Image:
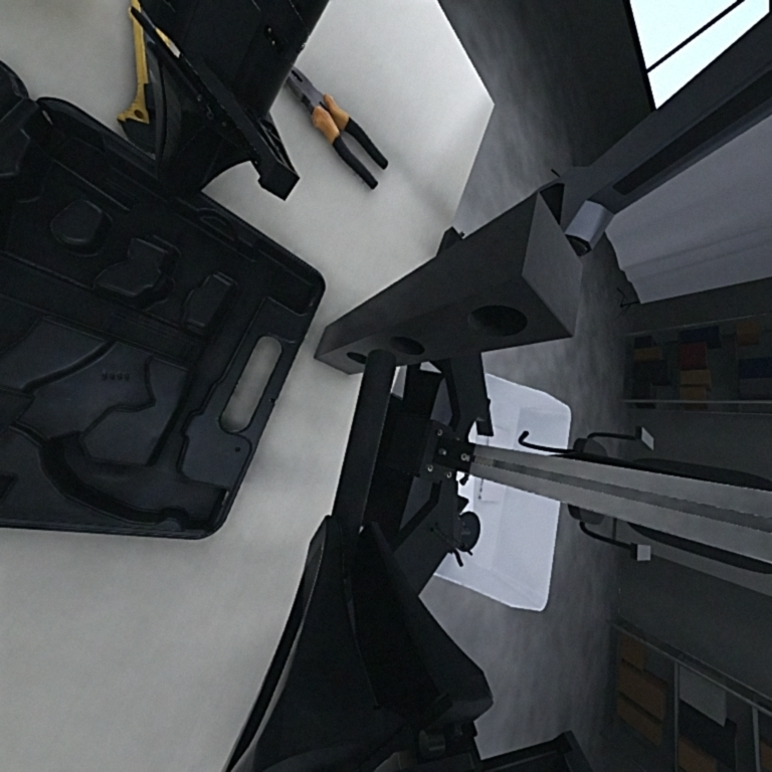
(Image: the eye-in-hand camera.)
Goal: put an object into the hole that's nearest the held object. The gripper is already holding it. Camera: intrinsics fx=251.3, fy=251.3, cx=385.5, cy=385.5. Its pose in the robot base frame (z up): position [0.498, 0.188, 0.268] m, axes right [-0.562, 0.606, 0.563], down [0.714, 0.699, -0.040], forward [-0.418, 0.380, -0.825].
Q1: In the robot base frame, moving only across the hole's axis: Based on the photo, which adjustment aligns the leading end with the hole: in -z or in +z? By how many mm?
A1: 8.4 mm +z

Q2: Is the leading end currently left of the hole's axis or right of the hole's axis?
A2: Left

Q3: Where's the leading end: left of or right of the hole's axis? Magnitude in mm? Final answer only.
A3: 14.2 mm left

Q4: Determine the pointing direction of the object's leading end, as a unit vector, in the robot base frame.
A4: [-0.91, -0.31, -0.25]

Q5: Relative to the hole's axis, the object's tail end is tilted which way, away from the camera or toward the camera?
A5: Toward

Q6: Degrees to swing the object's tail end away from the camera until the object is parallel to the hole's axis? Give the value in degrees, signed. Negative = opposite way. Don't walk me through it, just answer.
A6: 14

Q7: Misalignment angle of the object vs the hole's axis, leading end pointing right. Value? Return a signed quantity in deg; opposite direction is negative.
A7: -5

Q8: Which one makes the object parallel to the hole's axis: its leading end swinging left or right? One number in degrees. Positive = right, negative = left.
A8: 5

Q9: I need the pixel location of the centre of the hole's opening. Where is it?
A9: [406, 346]

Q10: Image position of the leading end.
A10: [382, 356]

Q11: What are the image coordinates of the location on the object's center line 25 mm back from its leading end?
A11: [376, 386]

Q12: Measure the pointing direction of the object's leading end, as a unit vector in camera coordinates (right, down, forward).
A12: [0.18, -0.86, 0.47]

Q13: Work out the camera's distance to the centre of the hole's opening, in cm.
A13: 18.8 cm

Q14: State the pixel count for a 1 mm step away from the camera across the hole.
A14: 0.6

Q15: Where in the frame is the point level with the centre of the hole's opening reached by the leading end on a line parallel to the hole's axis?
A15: [388, 341]

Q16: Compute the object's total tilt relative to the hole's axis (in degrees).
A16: 15
